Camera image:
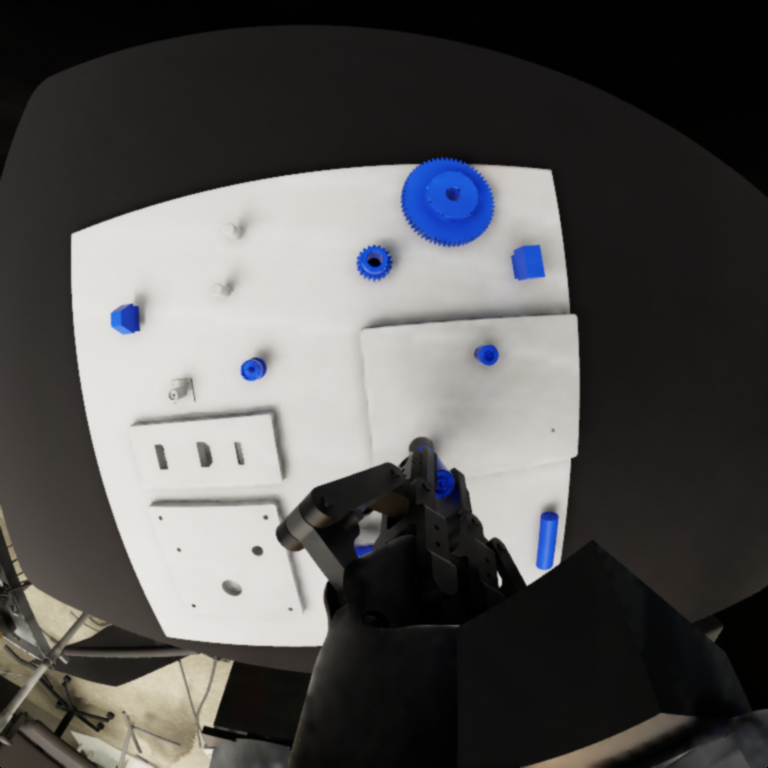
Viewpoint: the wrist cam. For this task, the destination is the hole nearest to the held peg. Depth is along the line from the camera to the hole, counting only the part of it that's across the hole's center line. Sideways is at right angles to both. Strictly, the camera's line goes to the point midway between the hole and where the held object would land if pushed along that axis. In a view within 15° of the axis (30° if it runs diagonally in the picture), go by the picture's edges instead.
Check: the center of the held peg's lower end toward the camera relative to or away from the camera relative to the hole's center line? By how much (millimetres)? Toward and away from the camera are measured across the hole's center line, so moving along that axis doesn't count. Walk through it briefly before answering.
Leading end at (423, 457), hole at (421, 449)
Gap along the axis ≈ 2.1 mm
Pushed straight in, it lands at (422, 456)
Its miss has a component of 7.1 px away from the camera
Scale that way ≈ 1.41 px/mm
Offset = 7.1 / 1.41 = 5.0 mm
Answer: Away, 5.0 mm
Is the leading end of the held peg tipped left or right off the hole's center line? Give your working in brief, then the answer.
Leading end at (423, 457)
30 mm back along its center line: (433, 472)
If it were straight, that would be at (431, 474)
The difference has a component of 2.3 px right
At about 1.74 px/mm, that's 2.3 / 1.74 = 1.3 mm
Its tail end leans asin(1.3 / 30) = 2° that way, so its leading end points left
Answer: Left
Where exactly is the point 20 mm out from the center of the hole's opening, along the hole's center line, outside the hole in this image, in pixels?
(426, 459)
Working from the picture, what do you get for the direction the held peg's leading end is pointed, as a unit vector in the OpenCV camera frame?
[-0.09, -0.11, 0.99]
